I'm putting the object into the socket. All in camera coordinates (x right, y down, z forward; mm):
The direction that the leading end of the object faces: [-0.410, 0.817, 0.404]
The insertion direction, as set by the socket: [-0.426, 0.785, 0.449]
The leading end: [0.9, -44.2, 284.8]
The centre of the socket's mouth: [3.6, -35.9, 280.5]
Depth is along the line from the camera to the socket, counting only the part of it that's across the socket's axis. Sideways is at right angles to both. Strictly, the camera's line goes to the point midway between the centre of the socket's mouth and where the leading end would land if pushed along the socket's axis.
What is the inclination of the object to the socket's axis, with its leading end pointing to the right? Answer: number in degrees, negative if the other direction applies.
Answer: 1.5

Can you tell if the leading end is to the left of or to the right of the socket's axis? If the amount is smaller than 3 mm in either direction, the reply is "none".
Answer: left

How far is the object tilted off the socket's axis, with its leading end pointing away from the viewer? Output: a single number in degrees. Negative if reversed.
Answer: -2.9

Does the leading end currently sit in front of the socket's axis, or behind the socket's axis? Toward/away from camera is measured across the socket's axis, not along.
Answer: behind
